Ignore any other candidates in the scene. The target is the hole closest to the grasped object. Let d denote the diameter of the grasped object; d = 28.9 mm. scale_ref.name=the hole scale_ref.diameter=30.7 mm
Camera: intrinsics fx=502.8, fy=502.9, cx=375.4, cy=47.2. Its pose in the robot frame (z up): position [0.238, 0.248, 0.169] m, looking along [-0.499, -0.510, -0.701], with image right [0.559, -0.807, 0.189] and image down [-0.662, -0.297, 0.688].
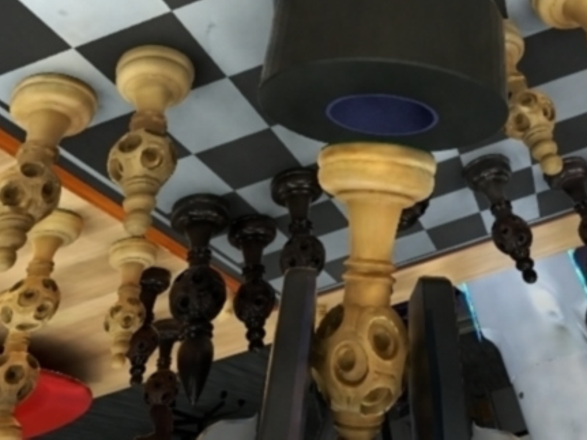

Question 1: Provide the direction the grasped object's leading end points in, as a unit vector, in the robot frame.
[0.42, 0.00, -0.91]
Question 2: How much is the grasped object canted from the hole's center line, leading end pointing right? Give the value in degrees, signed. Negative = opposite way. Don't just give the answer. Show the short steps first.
Leading end at (377, 154)
50 mm back along its center line: (362, 396)
If it were straight, that would be at (358, 398)
The difference has a component of 3.3 px right
At about 4.92 px/mm, that's 3.3 / 4.92 = 0.7 mm
Its tail end leans asin(0.7 / 50) = 1° that way, so its leading end points left
Final answer: -1
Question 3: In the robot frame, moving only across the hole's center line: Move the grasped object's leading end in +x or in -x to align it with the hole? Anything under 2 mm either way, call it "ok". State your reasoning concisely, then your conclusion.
Move right ≈ 0.3 mm, along [0.52, -0.82, 0.26]
Move away from the camera ≈ 18.3 mm, along [-0.76, -0.57, -0.29]
x: 0.3 × 0.52 + 18.3 × -0.76 = -13.8 mm
Final answer: -x
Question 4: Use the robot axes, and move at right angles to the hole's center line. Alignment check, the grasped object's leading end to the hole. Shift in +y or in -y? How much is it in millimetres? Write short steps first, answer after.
Move right ≈ 0.3 mm, along [0.52, -0.82, 0.26]
Move away from the camera ≈ 18.3 mm, along [-0.76, -0.57, -0.29]
y: 0.3 × -0.82 + 18.3 × -0.57 = -10.7 mm
Final answer: -y, 10.7 mm
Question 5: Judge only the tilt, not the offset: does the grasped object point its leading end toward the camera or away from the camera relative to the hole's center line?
Toward
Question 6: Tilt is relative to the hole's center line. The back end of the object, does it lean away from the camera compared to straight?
Yes
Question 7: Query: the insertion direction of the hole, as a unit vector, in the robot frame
[0.39, -0.05, -0.92]
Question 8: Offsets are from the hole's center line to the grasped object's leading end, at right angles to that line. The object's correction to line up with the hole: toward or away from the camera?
Away
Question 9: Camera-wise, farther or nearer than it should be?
Nearer
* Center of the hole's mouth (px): (381, 116)
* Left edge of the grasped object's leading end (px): (319, 150)
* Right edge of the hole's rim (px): (433, 120)
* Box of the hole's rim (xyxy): [330, 96, 434, 133]
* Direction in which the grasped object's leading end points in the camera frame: [0.07, -0.90, 0.43]
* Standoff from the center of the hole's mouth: 17.0 mm
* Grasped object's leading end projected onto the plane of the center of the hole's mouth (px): (382, 91)
